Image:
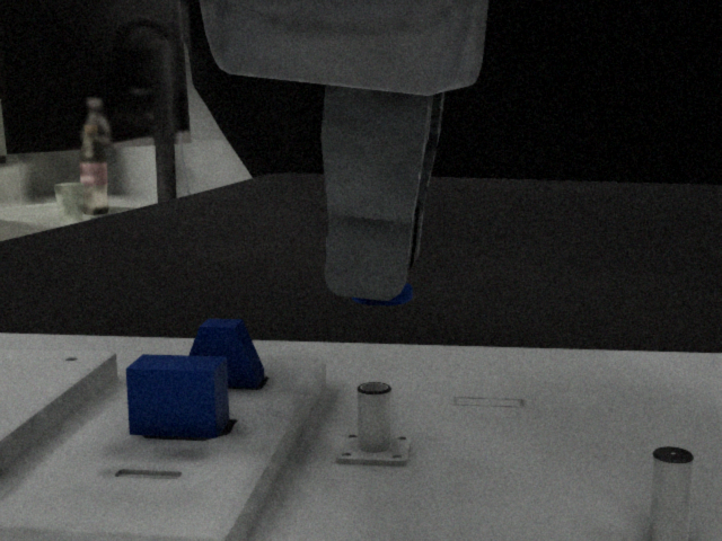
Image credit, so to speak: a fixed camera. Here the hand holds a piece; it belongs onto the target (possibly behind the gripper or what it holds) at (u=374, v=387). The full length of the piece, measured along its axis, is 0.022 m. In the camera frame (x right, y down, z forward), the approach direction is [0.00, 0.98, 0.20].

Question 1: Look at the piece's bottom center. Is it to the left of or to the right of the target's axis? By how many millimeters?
1.9 mm right

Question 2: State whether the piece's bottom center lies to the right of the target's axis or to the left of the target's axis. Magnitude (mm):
1.9 mm right

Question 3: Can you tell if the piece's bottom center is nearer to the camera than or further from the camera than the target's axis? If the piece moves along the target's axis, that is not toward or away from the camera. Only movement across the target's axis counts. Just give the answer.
Nearer

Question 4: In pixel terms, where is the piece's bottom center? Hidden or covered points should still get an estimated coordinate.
(381, 299)

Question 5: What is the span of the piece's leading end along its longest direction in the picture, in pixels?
61

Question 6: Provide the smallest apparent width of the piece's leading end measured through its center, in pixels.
13

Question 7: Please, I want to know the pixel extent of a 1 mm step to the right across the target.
4.1

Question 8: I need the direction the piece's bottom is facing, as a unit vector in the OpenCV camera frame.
[0.00, 0.98, 0.19]

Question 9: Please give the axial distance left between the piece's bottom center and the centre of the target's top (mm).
22.6

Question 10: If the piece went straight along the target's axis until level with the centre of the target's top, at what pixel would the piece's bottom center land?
(381, 390)
